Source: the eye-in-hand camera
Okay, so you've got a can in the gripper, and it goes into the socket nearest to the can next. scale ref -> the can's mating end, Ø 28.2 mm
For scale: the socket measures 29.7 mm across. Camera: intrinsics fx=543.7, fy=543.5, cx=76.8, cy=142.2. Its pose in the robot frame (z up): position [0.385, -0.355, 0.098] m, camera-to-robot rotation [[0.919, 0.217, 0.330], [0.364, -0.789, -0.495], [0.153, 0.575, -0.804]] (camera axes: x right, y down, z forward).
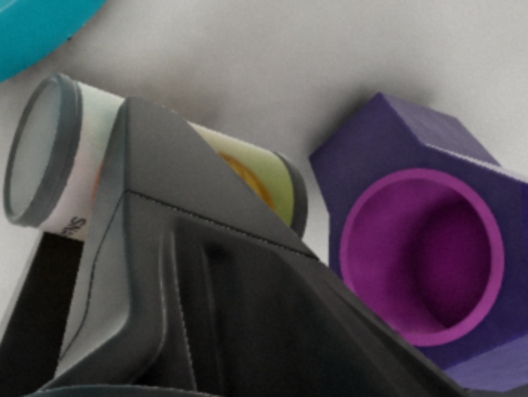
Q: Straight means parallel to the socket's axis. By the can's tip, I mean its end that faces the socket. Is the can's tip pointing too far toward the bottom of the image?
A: Yes

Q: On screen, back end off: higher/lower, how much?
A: Higher, 3°

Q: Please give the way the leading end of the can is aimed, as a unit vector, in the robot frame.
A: [1.00, -0.06, 0.02]

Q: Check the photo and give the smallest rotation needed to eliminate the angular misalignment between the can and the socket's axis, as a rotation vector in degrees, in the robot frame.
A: [0, 1, 3]

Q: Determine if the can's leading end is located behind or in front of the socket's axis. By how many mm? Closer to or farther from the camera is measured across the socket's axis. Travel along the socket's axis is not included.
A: behind, 17 mm

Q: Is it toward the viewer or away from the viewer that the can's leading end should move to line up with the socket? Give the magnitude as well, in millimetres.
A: toward, 17 mm

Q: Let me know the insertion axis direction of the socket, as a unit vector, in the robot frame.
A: [1.00, 0.00, 0.00]

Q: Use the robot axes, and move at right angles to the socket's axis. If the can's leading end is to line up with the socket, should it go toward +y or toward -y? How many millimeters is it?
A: +y, 9 mm
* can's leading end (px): [256, 216]
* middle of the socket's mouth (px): [409, 253]
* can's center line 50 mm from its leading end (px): [34, 152]
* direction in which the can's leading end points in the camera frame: [0.90, 0.27, 0.34]
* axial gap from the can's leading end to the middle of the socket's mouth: 23 mm
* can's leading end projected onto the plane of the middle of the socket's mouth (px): [340, 234]
